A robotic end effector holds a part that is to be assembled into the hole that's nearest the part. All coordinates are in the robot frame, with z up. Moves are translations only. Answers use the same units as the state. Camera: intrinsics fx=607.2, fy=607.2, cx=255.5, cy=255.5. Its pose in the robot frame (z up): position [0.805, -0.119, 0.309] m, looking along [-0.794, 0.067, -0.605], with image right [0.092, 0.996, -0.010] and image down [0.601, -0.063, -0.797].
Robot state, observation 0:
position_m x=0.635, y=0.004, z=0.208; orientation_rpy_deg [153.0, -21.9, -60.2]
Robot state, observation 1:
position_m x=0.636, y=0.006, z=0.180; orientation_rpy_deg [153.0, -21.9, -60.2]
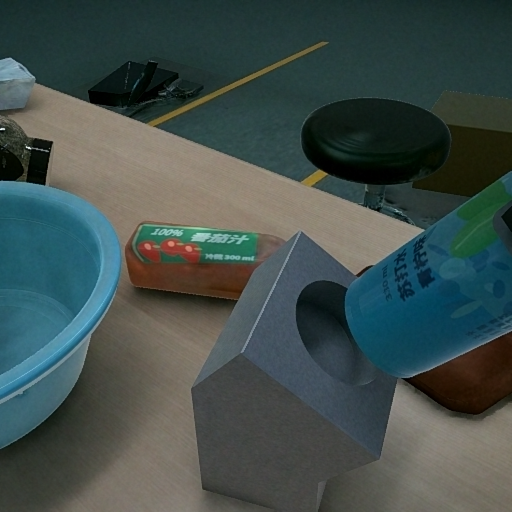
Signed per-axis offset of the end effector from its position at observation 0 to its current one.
x=0.001, y=0.002, z=-0.028
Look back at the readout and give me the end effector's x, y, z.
x=0.636, y=0.006, z=0.180
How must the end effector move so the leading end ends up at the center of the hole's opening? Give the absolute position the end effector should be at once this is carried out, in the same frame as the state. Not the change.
x=0.622, y=-0.011, z=0.165
